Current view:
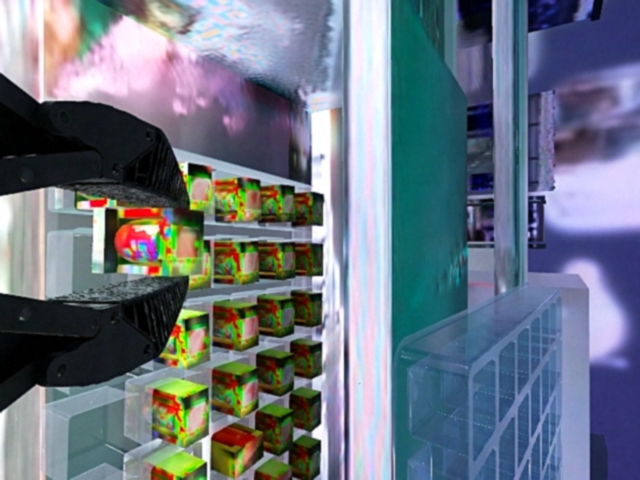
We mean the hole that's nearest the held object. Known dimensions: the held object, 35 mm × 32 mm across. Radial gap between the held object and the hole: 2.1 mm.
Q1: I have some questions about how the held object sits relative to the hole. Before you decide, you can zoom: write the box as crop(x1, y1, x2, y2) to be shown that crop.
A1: crop(0, 110, 250, 360)
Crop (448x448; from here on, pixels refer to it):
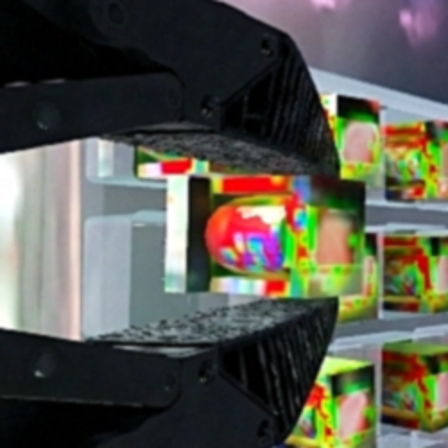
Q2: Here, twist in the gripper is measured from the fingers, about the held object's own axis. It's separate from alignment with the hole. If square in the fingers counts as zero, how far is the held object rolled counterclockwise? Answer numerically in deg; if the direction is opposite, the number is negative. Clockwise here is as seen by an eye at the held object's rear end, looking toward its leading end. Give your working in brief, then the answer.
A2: Across its leading end, its midline runs from (211, 277) to (214, 192)
Square in the fingers, that would run from (212, 277) to (213, 192)
So it's rolled about 1° clockwise
Final answer: -1
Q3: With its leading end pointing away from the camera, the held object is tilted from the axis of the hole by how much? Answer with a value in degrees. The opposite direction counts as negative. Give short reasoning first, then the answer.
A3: Leading end at (212, 234)
50 mm back along its center line: (332, 237)
If it were straight, that would be at (322, 234)
The difference has a component of 10.4 px away from the camera
At about 3.06 px/mm, that's 10.4 / 3.06 = 3.4 mm
Its rear end leans asin(3.4 / 50) = 4° that way, so its leading end points toward the camera
Final answer: -4
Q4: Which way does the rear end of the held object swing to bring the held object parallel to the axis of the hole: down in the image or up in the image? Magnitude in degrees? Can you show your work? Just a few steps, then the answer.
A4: Leading end at (212, 234)
50 mm back along its center line: (332, 237)
If it were straight, that would be at (322, 234)
The difference has a component of 1.6 px down in the image
At about 3.72 px/mm, that's 1.6 / 3.72 = 0.4 mm
Its rear end leans asin(0.4 / 50) = 0° that way
Final answer: 0°
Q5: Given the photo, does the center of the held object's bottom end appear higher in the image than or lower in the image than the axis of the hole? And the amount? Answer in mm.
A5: 13.4 mm higher
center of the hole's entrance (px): (198, 277)
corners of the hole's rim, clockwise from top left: (132, 210), (258, 216), (256, 335), (128, 350)
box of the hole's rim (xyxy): [128, 210, 258, 350]
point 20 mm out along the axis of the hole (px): (237, 279)
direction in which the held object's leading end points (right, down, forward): [-0.89, -0.01, 0.46]
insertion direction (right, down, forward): [-0.86, 0.00, 0.52]
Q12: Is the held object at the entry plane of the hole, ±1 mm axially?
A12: no
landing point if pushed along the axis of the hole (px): (193, 235)
